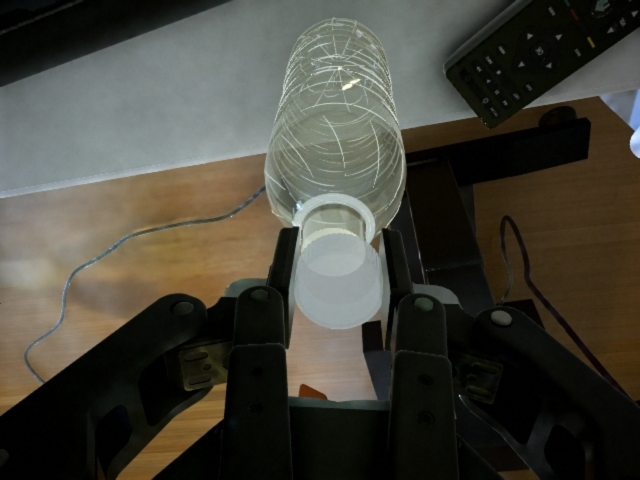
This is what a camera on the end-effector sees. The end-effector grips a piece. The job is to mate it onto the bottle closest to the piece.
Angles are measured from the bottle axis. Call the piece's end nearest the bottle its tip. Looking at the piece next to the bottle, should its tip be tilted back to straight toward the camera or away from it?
Its tip should be tilted back toward the camera.

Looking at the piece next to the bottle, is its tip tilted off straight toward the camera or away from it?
Its tip is tilted off away from the camera.

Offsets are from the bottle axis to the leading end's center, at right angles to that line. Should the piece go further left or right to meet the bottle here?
left

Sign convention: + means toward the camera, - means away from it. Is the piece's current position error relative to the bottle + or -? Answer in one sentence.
The error is +.
